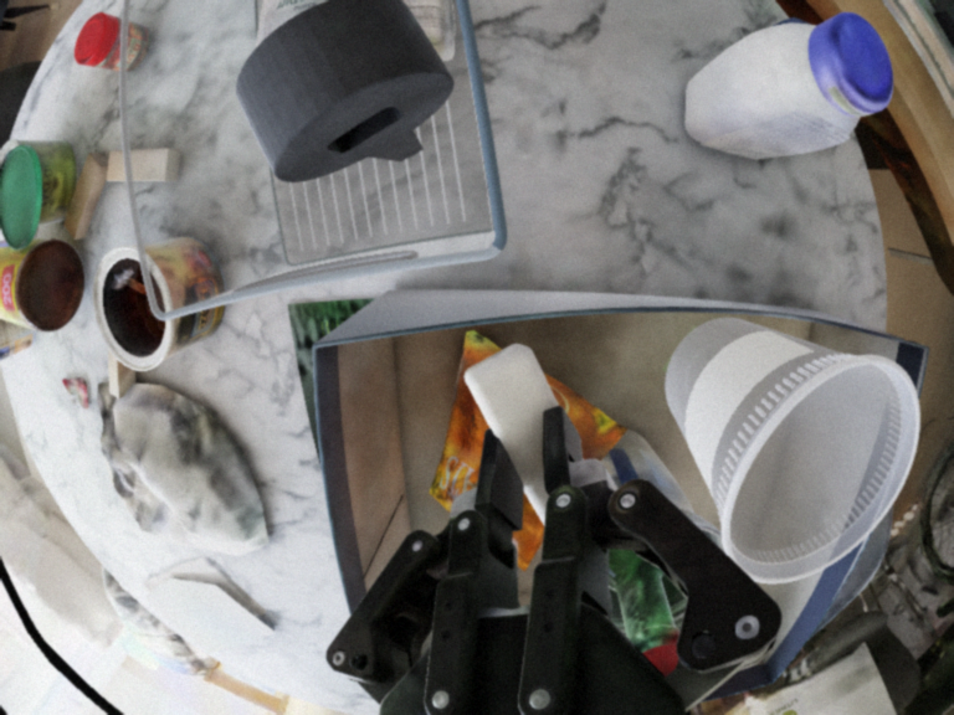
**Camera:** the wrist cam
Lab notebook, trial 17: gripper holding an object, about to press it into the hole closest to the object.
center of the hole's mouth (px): x=365, y=130
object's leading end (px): x=493, y=357
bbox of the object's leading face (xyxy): [461, 339, 527, 376]
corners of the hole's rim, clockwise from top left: x=323, y=147, x=392, y=104, x=405, y=116, x=344, y=153
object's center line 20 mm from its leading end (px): x=516, y=402
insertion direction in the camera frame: [-0.46, -0.84, -0.27]
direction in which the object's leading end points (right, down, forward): [-0.45, -0.87, -0.20]
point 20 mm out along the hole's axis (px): x=388, y=171
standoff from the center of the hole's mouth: 101 mm
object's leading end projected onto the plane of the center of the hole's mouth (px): x=361, y=115
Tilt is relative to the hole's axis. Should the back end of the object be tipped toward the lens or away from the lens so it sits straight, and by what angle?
Away from the lens, 4°
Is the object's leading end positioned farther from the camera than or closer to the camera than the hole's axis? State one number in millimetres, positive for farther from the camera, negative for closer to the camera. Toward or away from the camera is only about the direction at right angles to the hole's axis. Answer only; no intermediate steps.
-19
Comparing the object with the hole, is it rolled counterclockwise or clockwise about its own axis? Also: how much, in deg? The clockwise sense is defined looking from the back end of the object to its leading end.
17° clockwise
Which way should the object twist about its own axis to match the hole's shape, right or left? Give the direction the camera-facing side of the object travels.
left
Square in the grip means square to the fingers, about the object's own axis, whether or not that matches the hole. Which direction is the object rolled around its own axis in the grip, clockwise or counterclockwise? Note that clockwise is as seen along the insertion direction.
clockwise
